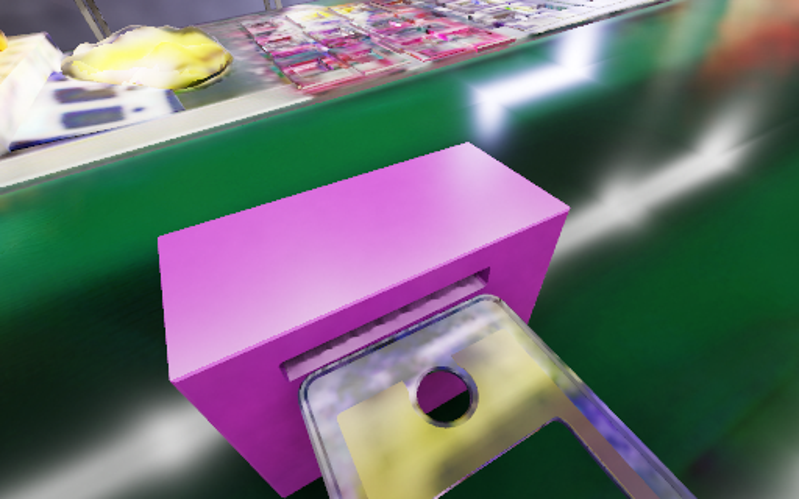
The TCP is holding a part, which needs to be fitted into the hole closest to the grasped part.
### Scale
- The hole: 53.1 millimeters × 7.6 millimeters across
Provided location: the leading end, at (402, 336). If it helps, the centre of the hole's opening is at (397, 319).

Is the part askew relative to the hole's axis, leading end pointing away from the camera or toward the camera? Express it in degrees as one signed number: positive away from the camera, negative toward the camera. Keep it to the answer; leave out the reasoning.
1

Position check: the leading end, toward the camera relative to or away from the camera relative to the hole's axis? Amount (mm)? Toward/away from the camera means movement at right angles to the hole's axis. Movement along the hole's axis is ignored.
4.6 mm away

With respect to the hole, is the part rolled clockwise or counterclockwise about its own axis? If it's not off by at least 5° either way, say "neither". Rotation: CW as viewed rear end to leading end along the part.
neither

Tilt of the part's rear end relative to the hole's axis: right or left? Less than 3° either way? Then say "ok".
ok
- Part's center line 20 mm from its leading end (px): (451, 412)
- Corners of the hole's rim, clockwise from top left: (277, 364), (491, 265), (486, 286), (286, 382)
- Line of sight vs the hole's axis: 58°
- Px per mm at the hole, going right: 4.4
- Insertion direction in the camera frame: [-0.49, -0.59, 0.65]
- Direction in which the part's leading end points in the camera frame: [-0.48, -0.58, 0.66]
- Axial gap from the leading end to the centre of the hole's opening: 1.8 mm
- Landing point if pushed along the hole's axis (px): (398, 330)
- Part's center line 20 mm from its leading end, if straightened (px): (452, 411)
